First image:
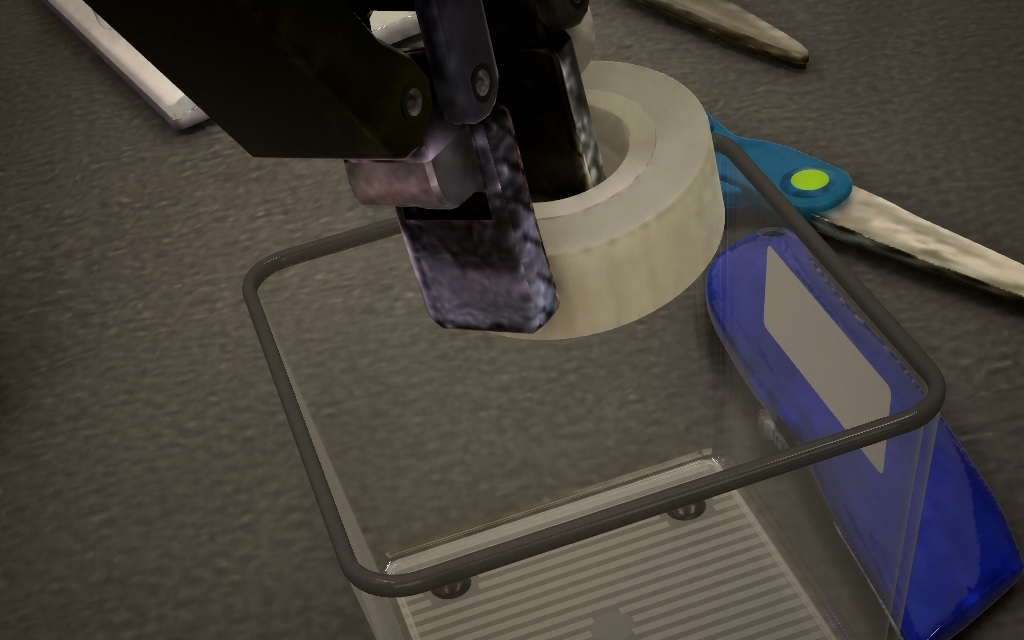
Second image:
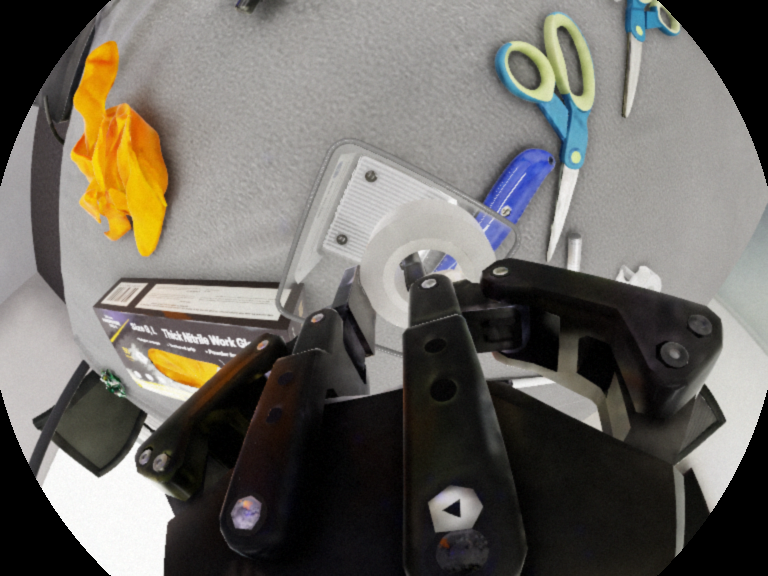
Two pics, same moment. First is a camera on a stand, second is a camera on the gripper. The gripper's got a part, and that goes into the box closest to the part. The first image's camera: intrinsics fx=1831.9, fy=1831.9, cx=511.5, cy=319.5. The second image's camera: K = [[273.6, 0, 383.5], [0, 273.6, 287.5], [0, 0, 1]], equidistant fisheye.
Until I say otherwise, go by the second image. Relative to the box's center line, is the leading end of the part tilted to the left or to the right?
Right
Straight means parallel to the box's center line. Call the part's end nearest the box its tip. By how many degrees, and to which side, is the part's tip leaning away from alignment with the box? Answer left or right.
7 degrees, right
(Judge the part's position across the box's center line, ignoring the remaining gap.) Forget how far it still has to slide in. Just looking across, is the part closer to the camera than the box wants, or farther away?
closer
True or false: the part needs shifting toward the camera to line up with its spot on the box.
False
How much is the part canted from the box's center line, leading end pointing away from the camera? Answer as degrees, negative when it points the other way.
0
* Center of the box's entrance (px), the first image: [563, 323]
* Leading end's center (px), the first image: [574, 235]
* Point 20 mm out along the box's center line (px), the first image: [548, 226]
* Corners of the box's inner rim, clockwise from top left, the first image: [244, 265], [712, 127], [950, 394], [364, 587]
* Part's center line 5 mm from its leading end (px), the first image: [568, 214]
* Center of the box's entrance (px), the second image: [392, 274]
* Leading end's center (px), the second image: [428, 257]
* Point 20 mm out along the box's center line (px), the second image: [394, 298]
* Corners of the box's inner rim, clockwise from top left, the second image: [338, 136], [524, 235], [426, 363], [275, 311]
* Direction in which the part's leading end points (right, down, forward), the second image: [0.11, -0.56, 0.82]
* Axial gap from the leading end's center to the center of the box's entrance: 5.3 mm
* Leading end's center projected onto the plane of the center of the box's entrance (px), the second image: [426, 252]
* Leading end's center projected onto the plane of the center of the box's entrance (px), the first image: [577, 260]
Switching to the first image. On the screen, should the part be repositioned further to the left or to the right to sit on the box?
It should be repositioned further to the left.
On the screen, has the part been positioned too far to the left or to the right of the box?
It has been positioned too far to the right.
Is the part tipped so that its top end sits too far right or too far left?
left
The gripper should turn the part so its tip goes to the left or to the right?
So the tip goes to the left.
